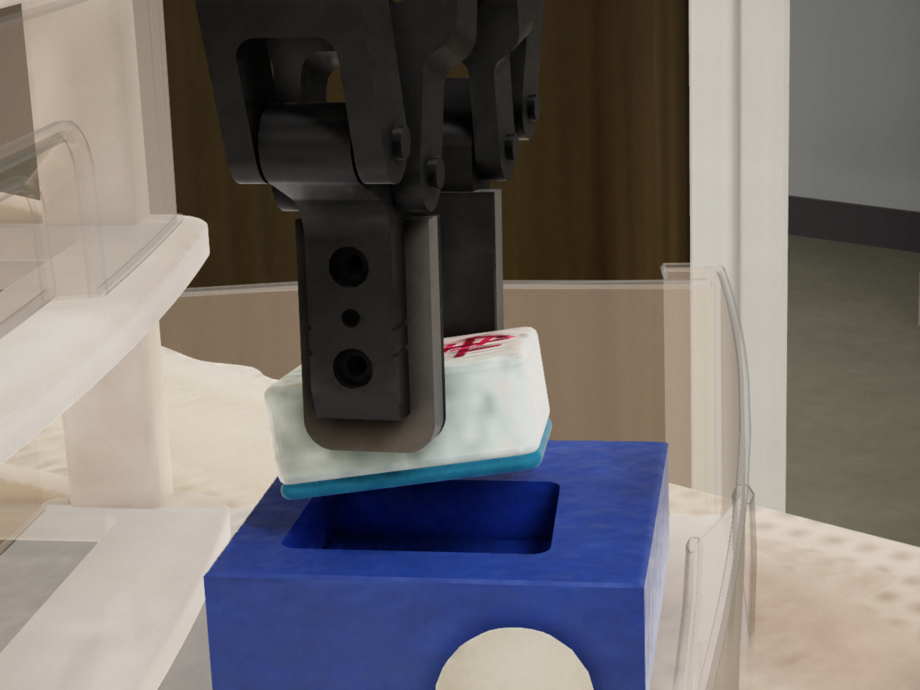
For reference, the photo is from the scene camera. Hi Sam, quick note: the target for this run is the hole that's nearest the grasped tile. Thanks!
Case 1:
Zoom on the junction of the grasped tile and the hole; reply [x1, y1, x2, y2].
[270, 230, 730, 690]
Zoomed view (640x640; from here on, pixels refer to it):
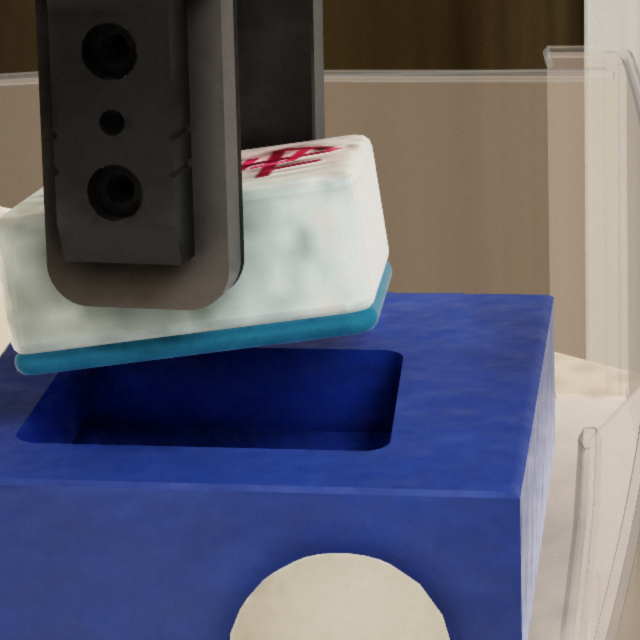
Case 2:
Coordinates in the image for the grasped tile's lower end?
(217,325)
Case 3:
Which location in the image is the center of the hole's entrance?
(222,394)
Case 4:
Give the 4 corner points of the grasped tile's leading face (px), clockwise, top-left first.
(11,380), (76,317), (406,274), (375,334)
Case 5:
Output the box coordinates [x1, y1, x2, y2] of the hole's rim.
[10, 344, 416, 451]
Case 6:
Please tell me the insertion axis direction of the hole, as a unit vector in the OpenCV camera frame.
[0.04, 0.96, 0.27]
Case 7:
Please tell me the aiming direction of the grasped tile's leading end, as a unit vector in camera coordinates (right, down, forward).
[0.16, 0.98, 0.14]
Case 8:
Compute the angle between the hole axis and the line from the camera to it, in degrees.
69
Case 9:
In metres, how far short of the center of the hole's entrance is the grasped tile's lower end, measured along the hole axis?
0.0090 m
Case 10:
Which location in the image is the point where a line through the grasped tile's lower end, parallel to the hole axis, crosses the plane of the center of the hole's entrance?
(220,393)
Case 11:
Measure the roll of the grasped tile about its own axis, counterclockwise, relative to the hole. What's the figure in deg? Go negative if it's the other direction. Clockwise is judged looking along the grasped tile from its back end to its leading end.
0
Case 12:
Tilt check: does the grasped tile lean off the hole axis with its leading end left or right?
Right
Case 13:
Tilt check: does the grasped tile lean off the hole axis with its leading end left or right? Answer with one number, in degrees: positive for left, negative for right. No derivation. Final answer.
-7
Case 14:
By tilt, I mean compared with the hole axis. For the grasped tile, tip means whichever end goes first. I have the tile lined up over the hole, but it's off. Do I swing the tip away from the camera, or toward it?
Away from the camera.
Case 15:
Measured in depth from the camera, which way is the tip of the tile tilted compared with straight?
Toward the camera
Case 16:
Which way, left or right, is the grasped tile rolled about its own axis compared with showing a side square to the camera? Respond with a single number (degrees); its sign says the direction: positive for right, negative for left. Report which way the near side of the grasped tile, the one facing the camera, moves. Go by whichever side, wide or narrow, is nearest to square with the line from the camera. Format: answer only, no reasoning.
-12
